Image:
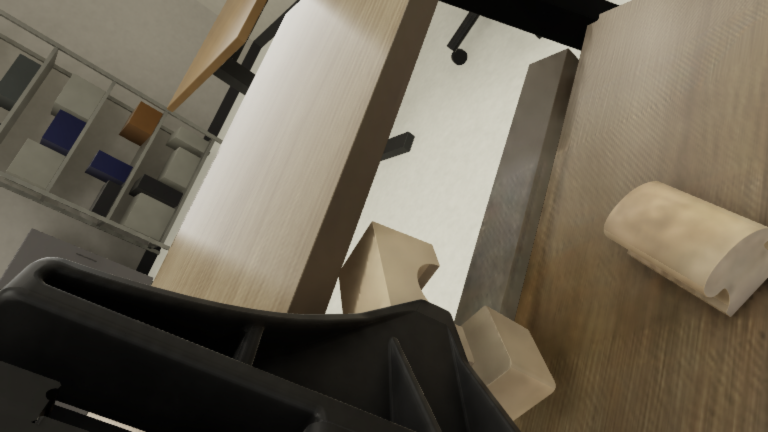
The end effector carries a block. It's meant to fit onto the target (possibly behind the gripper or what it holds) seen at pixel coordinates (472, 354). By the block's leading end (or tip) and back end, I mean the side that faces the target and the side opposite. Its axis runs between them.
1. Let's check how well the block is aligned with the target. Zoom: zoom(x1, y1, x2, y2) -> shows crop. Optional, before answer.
zoom(320, 172, 580, 432)
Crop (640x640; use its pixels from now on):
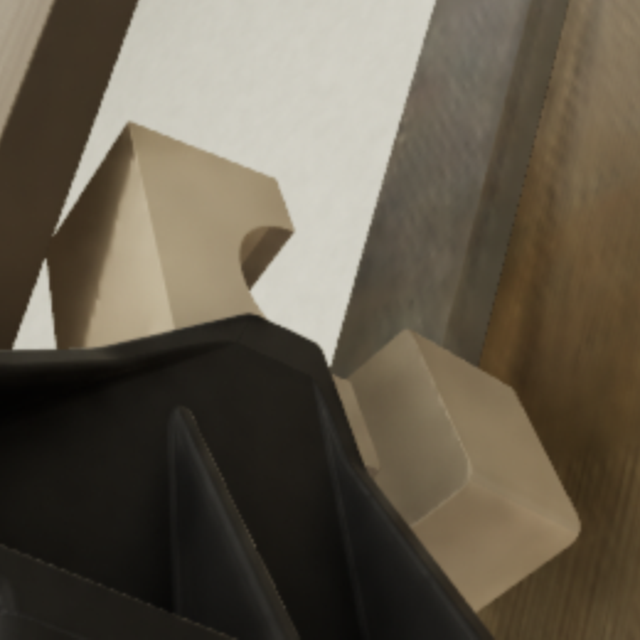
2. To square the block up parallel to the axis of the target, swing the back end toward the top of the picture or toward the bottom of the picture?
Up
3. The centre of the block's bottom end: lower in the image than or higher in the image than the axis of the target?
Higher
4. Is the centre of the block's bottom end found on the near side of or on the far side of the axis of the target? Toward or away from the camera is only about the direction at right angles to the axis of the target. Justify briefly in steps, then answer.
Leading end at (270, 369), target at (374, 448)
Gap along the axis ≈ 23.2 mm
Pushed straight on, it lands at (369, 419)
Its miss has a component of 16.7 px to the far side
Scale that way ≈ 4.58 px/mm
Offset = 16.7 / 4.58 = 3.6 mm
Answer: Far side
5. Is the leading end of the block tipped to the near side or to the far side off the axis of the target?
Near side
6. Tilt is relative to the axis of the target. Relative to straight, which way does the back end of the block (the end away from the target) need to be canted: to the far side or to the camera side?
Camera side
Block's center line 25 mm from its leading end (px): (129, 323)
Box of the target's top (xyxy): [287, 324, 478, 582]
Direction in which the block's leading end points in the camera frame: [0.86, 0.34, 0.38]
